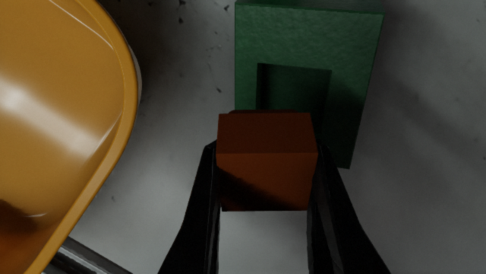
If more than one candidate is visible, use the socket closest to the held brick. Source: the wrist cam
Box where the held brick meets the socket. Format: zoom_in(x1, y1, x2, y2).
zoom_in(160, 20, 390, 250)
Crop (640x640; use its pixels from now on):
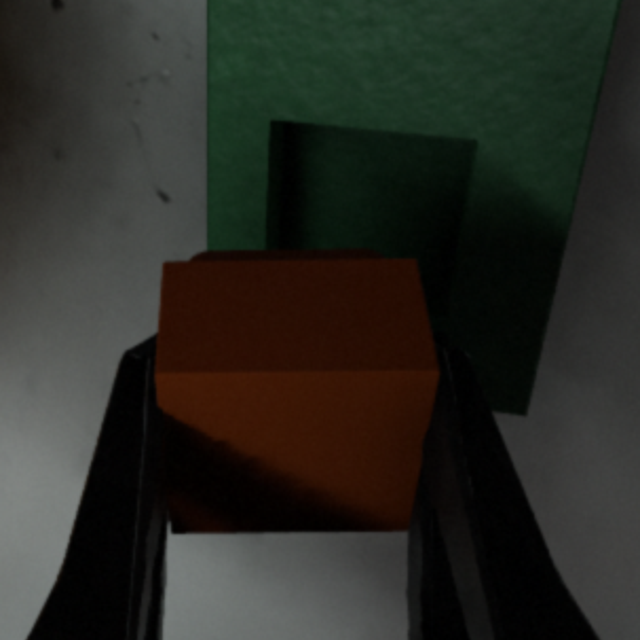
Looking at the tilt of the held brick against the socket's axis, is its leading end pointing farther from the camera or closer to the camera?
closer
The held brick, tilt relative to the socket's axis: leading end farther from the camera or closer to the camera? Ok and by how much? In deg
closer, 9°
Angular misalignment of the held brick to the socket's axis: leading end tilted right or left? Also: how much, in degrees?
left, 15°
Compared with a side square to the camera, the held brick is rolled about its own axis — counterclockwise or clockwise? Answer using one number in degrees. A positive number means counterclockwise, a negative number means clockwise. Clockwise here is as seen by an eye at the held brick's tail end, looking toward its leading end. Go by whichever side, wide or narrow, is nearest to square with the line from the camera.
-4
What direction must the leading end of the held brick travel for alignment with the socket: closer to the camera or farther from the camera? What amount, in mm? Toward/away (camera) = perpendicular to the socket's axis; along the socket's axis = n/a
farther, 2 mm
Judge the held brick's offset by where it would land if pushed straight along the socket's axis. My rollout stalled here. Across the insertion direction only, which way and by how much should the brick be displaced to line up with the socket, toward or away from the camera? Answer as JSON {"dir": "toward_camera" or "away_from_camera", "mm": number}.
{"dir": "away_from_camera", "mm": 2}
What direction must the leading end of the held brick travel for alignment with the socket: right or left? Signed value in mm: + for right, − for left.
+7
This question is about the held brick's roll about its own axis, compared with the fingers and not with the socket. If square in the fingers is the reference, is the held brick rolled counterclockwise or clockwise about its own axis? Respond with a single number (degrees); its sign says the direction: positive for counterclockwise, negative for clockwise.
0
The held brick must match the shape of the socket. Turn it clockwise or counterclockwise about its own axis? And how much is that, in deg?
0°
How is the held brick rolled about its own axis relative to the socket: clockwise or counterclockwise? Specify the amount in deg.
0°
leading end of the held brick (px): (284, 320)
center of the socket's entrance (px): (362, 222)
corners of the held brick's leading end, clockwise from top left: (184, 248), (389, 246), (371, 383), (193, 385)
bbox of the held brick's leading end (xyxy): [184, 246, 389, 385]
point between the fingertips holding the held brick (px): (289, 365)
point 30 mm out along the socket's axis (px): (339, 314)
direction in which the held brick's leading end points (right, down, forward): [0.00, -0.71, 0.71]
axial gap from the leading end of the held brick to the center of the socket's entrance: 38 mm
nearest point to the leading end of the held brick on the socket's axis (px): (331, 346)
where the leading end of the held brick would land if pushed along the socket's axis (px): (324, 202)
